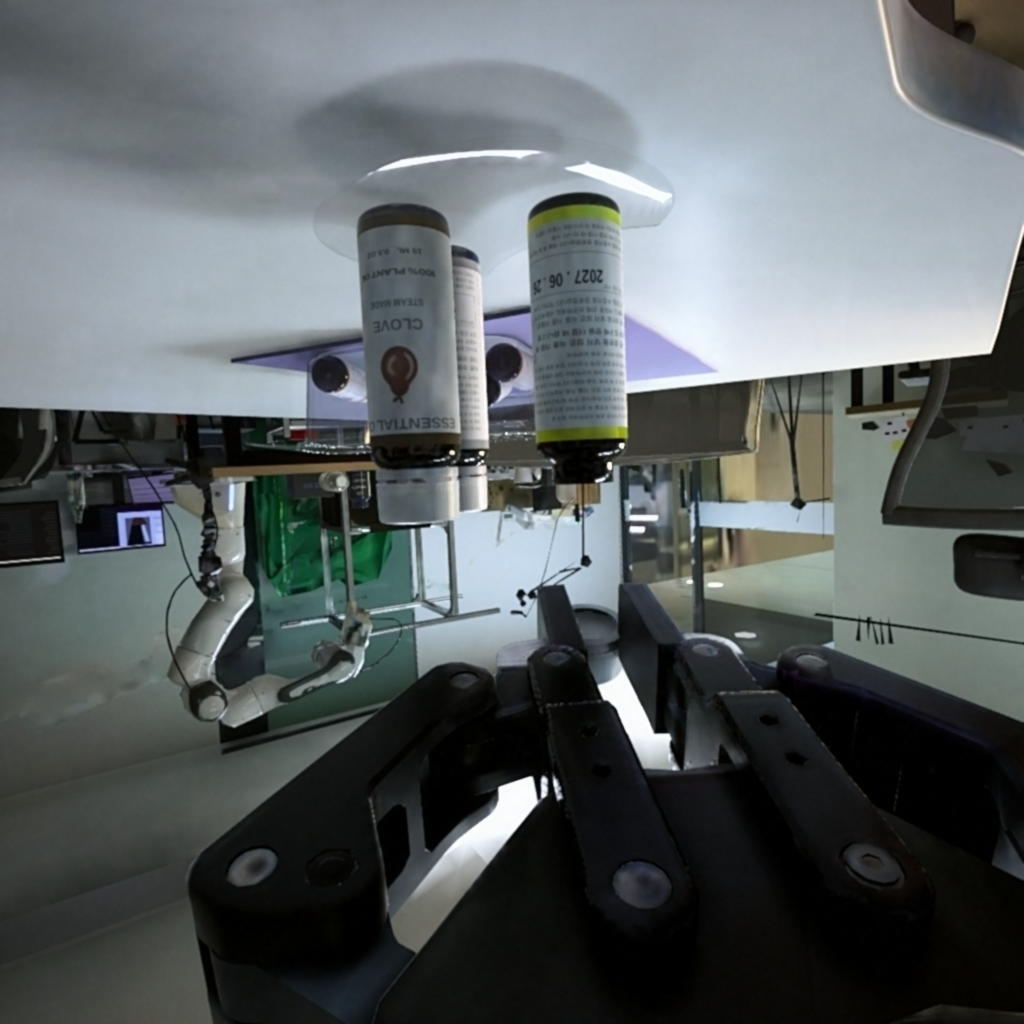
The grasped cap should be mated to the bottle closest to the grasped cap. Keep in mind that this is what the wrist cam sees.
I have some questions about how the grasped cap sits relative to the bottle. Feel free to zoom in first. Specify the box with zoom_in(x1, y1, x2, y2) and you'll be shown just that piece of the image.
zoom_in(450, 400, 730, 680)
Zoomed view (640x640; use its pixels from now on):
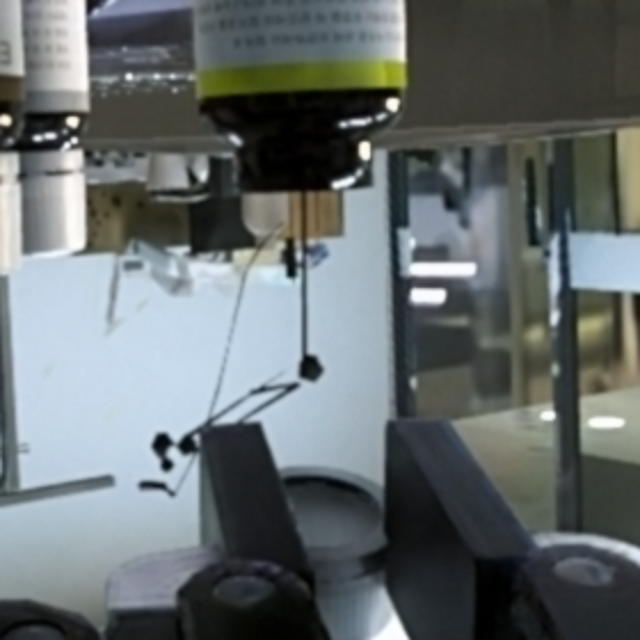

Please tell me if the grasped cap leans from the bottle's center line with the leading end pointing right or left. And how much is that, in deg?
4° right

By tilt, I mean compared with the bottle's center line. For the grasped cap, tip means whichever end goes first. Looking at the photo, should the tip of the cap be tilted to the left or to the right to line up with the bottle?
To the left.

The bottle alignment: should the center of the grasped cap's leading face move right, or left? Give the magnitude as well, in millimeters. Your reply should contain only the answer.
0.2 mm right

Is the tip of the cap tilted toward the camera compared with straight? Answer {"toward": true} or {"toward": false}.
{"toward": true}

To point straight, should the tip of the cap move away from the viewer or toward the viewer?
away

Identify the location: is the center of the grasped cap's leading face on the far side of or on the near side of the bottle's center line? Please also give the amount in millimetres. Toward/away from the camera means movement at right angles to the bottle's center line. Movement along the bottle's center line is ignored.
Unclear from this view: somewhere between 2.0 mm to the near side and 27.0 mm to the far side. A closer look or another angle would help.
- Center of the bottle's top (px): (304, 189)
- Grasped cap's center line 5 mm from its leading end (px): (312, 543)
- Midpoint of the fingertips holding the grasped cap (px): (321, 501)
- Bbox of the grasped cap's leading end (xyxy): [226, 464, 403, 558]
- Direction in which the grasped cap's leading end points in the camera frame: [-0.01, -0.93, -0.37]
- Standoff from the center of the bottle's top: 39.3 mm
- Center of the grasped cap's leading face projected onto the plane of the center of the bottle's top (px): (302, 187)
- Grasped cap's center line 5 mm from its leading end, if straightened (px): (315, 549)
